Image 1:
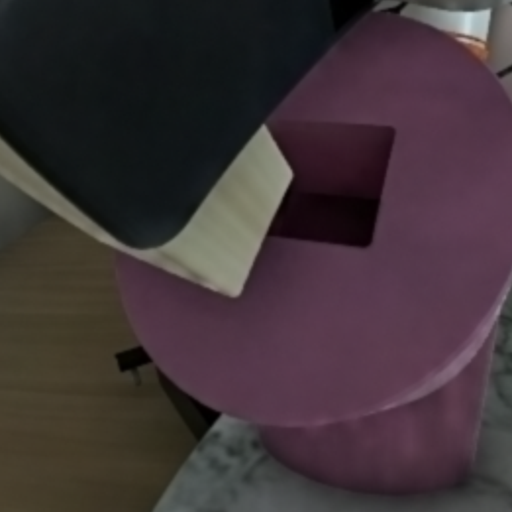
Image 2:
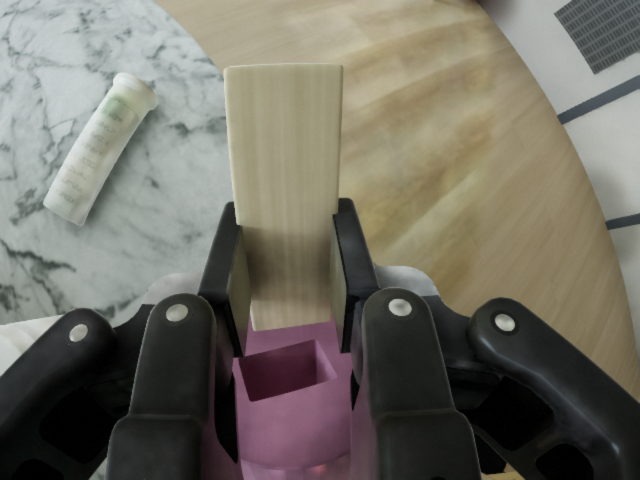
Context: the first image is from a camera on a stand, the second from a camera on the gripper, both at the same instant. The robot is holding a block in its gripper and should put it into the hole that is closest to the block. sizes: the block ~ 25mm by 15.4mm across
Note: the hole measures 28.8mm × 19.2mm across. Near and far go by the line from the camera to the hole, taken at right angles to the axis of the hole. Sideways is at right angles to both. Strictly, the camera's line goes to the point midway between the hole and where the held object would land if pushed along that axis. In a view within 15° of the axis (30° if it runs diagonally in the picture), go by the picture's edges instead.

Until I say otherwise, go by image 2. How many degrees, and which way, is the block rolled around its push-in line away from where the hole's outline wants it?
9.2° clockwise.
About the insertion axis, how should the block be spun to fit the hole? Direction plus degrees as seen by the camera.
CCW 9.2°
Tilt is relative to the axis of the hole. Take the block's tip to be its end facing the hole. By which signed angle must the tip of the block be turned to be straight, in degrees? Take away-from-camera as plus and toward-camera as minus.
-3.9°
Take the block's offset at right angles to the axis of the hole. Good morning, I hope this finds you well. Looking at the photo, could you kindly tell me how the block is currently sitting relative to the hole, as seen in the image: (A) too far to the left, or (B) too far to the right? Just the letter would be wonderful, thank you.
B
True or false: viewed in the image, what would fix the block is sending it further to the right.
False
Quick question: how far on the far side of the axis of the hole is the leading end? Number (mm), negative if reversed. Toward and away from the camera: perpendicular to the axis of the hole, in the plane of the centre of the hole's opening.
13
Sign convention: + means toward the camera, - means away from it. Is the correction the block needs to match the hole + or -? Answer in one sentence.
The correction is +.
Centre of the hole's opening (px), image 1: [291, 175]
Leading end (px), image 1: [185, 208]
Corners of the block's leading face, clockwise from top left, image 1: [151, 138], [297, 174], [240, 301], [98, 240]
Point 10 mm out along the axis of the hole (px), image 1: [266, 142]
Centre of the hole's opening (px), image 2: [285, 368]
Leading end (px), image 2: [289, 310]
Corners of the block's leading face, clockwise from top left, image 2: [250, 299], [321, 290], [332, 321], [253, 332]
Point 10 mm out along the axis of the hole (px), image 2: [283, 348]
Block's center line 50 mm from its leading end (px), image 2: [282, 161]
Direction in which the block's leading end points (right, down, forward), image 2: [-0.02, 0.85, 0.53]
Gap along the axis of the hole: 14 mm
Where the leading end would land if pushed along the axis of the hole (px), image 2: [291, 340]
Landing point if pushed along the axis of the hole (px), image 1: [238, 245]
